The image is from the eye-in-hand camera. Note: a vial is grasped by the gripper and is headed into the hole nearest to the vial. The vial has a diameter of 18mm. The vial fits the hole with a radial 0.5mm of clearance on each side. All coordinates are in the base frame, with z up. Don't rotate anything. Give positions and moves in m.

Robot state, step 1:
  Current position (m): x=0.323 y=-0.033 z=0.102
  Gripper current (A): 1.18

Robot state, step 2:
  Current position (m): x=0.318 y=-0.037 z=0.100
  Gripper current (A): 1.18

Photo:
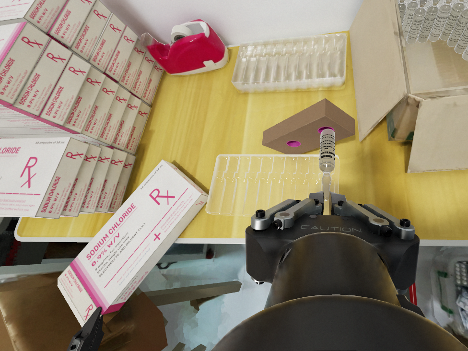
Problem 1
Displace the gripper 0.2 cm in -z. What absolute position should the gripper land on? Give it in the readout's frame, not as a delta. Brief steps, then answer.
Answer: Now at x=0.318 y=-0.037 z=0.100
Move by x=0.000 y=0.000 z=-0.002
x: 0.318 + 0.000 = 0.318
y: -0.037 + 0.000 = -0.037
z: 0.100 - 0.002 = 0.098
So: x=0.318 y=-0.037 z=0.098
